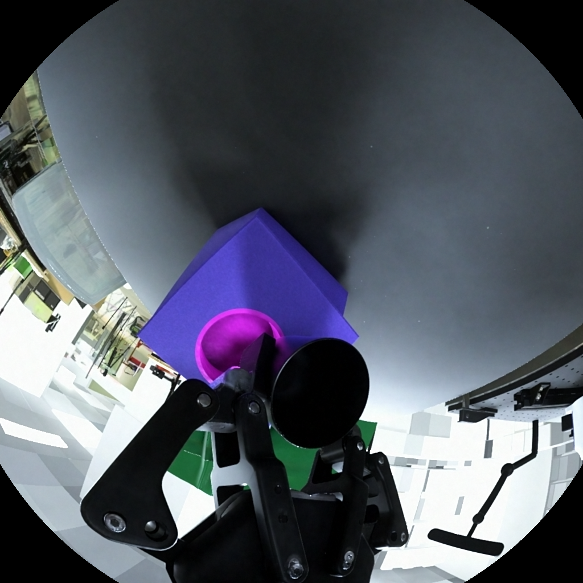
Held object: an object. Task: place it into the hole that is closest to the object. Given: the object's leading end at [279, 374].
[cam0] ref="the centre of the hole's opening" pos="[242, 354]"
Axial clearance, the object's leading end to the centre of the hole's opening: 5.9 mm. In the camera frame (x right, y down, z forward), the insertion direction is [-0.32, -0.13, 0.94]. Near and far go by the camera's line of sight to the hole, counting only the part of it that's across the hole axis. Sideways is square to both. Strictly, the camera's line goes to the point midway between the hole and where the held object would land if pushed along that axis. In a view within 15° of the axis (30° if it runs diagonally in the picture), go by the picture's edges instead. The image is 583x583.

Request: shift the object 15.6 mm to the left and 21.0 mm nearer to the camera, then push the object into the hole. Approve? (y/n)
No. Swing the object's back end 12° to the left and 11° further from the camera, pivoting on its leading end. Then make that move, and slide it straight in.
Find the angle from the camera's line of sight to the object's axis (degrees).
25°
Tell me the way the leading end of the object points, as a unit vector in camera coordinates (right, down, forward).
[-0.43, 0.13, 0.89]
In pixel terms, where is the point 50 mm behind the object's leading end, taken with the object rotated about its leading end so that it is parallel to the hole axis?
[310, 421]
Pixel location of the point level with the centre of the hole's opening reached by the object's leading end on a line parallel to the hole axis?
[277, 370]
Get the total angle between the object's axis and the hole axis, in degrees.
16°
